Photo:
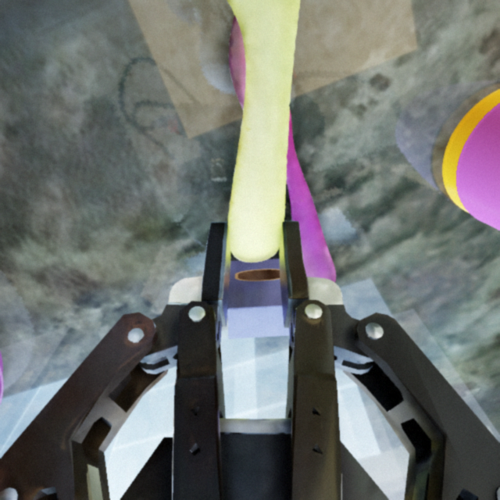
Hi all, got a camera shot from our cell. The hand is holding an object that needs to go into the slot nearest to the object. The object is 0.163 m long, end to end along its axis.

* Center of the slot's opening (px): (262, 274)
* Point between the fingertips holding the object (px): (254, 236)
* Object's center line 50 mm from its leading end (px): (258, 176)
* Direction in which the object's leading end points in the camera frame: [-0.02, 0.61, 0.79]
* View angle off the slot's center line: 30 deg
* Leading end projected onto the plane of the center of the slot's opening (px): (252, 275)
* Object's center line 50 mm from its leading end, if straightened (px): (260, 183)
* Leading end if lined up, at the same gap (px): (264, 260)

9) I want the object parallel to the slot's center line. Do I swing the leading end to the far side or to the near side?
Far side

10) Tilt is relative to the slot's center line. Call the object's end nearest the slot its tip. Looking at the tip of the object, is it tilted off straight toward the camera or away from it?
Toward

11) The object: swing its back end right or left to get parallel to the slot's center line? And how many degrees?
Right, 1 deg

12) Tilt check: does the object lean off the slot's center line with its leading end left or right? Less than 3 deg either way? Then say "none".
none
